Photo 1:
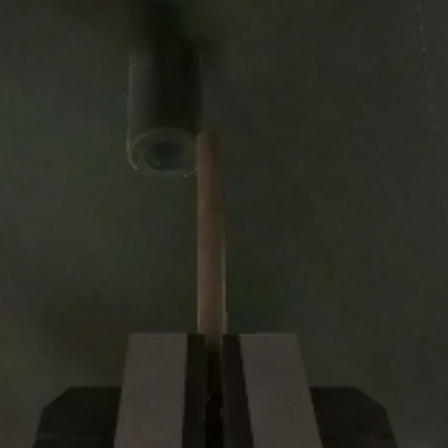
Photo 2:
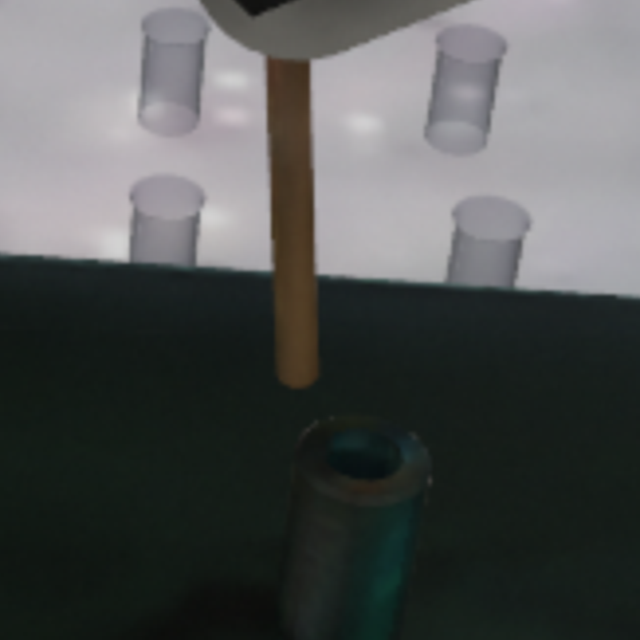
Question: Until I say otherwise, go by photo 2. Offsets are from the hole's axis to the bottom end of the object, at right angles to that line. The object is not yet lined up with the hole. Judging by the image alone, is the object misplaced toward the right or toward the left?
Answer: Toward the left

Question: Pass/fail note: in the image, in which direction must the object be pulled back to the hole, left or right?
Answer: Right

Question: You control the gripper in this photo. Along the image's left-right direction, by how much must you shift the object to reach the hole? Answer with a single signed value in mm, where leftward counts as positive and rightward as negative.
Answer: -4.4 mm

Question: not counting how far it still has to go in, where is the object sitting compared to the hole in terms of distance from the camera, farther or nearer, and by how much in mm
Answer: farther, 4.4 mm

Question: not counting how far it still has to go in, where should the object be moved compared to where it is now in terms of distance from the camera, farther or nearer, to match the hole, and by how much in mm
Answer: nearer, 4.4 mm

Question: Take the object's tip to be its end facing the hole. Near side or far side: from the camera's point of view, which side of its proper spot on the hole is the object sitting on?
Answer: Far side

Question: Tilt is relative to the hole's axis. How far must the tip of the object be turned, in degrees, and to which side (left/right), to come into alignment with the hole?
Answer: 6.8 degrees, left

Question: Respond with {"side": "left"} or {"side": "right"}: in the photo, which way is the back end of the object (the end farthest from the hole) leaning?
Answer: {"side": "left"}

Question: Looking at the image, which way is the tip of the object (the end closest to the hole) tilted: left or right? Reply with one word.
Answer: right
